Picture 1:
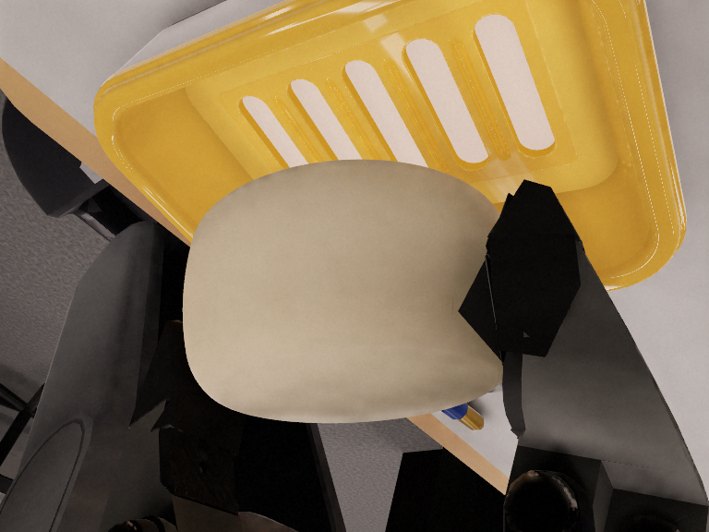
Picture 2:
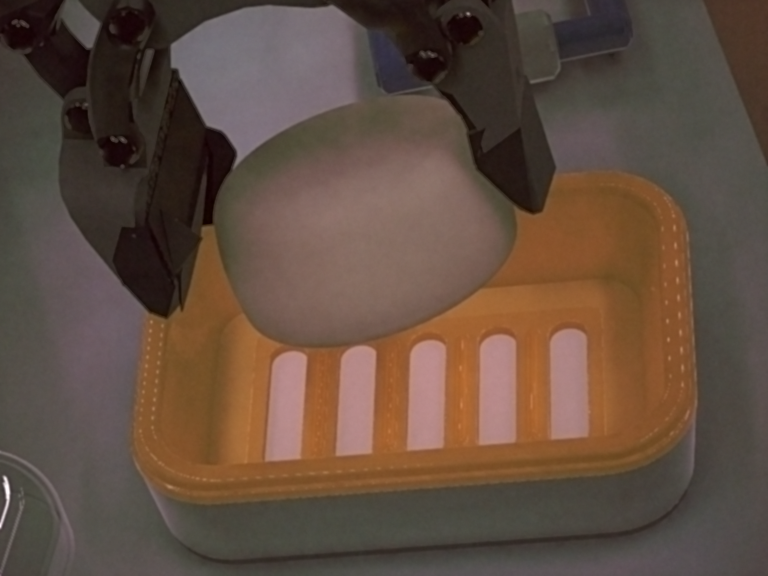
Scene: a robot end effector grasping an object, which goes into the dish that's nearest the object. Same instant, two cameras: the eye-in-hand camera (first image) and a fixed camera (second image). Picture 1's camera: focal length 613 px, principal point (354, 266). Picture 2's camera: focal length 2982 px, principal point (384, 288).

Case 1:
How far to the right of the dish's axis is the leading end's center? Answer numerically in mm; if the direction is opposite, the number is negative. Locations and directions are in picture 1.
+0.3
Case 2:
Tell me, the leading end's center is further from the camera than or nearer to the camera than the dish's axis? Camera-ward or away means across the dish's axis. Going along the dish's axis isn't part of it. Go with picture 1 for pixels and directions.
nearer
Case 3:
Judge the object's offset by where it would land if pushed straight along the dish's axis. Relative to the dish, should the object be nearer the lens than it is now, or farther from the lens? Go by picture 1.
Farther
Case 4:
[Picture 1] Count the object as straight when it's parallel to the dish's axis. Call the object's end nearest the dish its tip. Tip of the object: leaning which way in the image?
Left
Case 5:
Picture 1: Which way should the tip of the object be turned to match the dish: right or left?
Right
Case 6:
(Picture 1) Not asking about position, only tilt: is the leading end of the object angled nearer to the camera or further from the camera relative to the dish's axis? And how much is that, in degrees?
6.2 degrees nearer
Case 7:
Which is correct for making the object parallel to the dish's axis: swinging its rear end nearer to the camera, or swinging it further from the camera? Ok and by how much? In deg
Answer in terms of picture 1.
6.2 degrees nearer
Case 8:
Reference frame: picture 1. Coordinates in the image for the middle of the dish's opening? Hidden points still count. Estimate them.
(363, 197)
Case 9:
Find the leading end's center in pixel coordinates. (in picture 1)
(349, 242)
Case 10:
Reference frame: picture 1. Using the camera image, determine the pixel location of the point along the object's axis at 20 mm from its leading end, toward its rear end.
(353, 329)
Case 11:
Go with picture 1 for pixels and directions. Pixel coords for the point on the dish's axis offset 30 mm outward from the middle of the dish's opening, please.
(327, 297)
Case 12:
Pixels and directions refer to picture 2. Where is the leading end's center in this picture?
(385, 277)
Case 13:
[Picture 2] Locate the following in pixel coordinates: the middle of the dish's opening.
(410, 319)
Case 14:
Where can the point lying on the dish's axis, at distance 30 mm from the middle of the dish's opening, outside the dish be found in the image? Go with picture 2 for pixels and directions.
(391, 229)
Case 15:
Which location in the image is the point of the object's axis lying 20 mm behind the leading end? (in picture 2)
(357, 202)
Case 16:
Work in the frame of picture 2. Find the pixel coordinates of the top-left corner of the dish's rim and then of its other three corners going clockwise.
(176, 219), (657, 176), (670, 429), (148, 470)
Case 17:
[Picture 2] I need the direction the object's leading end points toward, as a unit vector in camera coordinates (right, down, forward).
[0.31, 0.85, 0.43]
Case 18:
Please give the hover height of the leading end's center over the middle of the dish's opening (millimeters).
17.8
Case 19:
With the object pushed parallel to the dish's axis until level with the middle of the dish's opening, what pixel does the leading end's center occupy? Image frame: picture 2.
(396, 330)
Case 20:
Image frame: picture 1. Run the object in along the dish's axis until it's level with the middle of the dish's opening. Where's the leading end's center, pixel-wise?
(369, 185)
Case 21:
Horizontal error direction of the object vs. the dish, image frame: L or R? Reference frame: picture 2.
L
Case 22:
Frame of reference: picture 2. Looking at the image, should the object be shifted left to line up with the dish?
No
